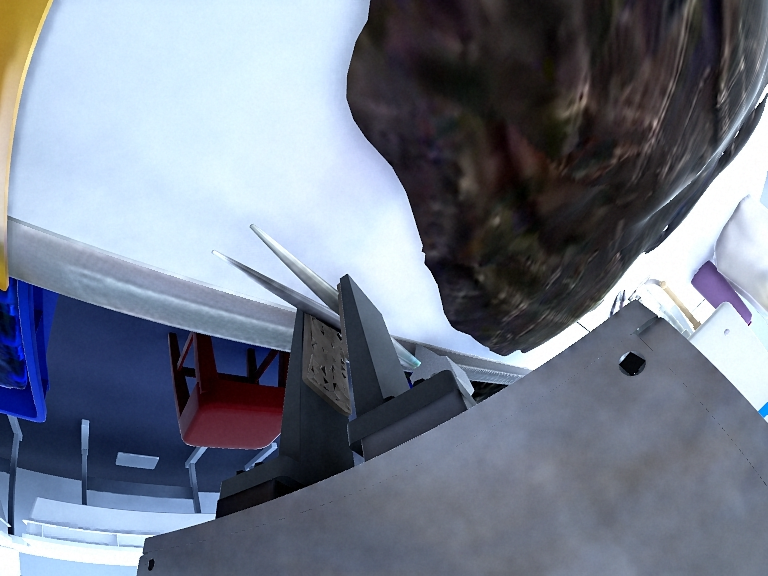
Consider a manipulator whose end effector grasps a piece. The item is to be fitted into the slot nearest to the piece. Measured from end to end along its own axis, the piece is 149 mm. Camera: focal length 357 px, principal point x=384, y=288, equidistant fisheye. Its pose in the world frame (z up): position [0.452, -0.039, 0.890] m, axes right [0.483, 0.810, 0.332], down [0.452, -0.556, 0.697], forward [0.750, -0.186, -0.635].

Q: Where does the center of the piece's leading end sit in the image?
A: x=416, y=366
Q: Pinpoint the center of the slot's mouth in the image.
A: x=432, y=377
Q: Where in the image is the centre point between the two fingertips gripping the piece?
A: x=340, y=312
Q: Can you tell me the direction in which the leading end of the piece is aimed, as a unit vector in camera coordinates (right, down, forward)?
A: [0.45, 0.43, 0.79]
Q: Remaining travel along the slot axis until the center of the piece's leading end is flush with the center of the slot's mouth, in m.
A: 0.0243 m
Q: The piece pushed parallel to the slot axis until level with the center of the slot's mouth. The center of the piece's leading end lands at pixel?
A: x=430, y=375
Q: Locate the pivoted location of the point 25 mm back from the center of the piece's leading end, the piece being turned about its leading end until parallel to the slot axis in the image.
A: x=397, y=354
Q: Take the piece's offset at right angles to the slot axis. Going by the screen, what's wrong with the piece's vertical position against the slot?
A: It's high
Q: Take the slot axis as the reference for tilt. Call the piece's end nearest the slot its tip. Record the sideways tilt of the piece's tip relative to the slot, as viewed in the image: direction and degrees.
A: Left, 2°
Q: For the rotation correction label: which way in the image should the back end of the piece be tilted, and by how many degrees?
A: Left, 2°
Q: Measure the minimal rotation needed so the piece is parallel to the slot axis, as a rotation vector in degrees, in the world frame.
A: [0, -3, 1]
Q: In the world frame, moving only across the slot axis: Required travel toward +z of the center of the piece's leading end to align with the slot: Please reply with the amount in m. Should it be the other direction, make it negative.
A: 0.0015
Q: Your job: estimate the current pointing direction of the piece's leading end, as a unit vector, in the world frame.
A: [1.00, -0.02, -0.05]
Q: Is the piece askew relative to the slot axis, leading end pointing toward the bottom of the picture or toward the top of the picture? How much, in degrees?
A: 2° up
